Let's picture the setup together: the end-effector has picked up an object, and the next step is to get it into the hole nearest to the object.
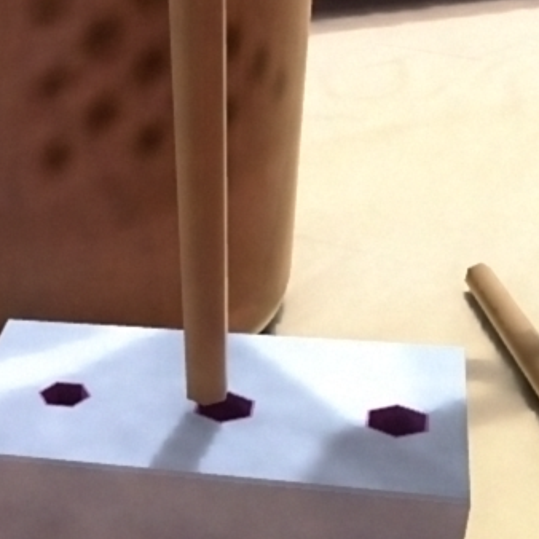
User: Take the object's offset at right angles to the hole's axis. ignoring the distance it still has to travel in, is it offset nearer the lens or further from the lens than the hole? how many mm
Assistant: nearer the lens, 0.9 mm

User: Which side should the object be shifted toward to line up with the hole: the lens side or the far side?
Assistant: the far side

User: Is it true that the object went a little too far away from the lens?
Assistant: No

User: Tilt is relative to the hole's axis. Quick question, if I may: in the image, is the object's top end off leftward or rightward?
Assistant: It is off 2.8° leftward.

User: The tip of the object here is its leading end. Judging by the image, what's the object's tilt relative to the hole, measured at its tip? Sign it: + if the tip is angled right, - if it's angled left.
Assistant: 2.8°

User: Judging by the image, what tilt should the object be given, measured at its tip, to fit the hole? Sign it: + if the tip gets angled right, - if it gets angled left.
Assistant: -2.8°

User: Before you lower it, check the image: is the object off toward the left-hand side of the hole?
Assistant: Yes

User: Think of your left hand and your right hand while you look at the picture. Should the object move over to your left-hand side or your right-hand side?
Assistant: It should move over to the right-hand side.

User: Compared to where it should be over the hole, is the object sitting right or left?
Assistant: left

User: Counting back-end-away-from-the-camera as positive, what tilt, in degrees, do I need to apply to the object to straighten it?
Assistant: 3.7 degrees
